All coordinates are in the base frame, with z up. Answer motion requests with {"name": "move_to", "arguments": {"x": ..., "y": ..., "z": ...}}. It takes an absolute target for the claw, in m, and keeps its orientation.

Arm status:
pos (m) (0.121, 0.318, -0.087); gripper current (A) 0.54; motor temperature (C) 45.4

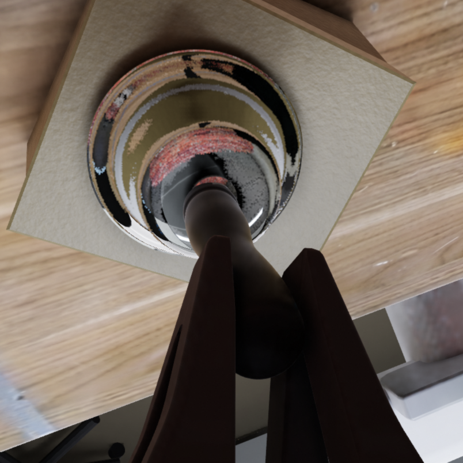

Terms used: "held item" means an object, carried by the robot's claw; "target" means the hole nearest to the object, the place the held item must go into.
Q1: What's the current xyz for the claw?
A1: (0.121, 0.318, -0.087)
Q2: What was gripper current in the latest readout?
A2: 0.54 A
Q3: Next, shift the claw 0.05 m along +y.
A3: {"name": "move_to", "arguments": {"x": 0.121, "y": 0.368, "z": -0.087}}
